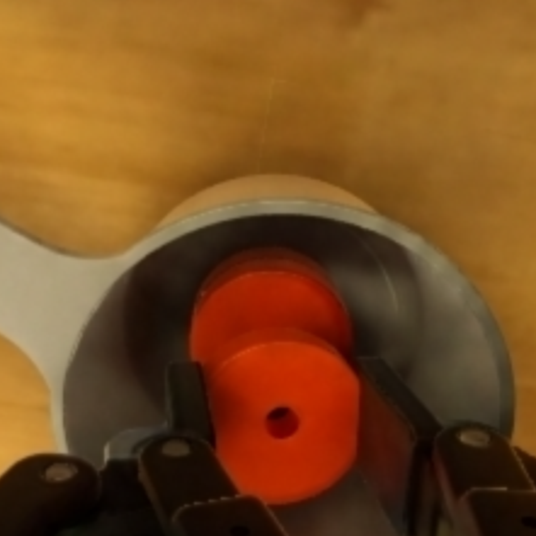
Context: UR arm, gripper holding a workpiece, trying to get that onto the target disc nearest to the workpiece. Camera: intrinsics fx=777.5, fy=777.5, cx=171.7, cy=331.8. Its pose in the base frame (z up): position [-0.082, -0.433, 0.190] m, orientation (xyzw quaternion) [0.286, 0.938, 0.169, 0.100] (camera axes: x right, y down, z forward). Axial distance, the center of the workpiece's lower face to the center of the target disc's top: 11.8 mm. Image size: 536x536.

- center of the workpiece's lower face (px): (272, 406)
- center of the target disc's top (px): (270, 347)
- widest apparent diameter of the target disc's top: 165 px
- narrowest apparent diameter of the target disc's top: 150 px
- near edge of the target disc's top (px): (265, 269)
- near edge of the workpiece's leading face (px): (266, 326)
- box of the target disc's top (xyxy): [189, 269, 353, 419]
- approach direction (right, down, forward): [0.09, -0.37, 0.92]
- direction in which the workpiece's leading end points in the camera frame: [-0.05, -0.30, 0.95]
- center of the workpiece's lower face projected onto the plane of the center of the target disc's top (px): (270, 383)
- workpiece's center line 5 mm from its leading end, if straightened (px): (272, 417)
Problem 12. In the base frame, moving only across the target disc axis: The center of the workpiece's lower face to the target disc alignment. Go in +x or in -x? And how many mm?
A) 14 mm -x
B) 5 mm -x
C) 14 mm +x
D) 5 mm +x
B
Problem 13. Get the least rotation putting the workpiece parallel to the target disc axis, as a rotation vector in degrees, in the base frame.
[1, 10, 0]
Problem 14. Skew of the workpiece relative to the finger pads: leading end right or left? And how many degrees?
0.1° right
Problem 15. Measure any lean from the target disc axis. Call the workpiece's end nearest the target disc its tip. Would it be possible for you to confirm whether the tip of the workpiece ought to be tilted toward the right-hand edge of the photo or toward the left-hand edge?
It ought to be tilted toward the right-hand edge.
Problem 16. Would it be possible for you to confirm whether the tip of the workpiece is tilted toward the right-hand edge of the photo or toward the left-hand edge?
It is tilted toward the left-hand edge.
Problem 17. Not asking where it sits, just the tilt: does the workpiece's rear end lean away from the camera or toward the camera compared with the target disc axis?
toward
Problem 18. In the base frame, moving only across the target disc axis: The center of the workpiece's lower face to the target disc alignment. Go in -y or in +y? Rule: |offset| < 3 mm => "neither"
-y
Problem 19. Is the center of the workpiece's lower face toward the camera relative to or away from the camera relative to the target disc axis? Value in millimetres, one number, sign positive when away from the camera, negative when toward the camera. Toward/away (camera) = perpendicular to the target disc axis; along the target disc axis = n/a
+9
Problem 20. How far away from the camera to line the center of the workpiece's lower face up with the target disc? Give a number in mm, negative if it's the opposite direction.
-9
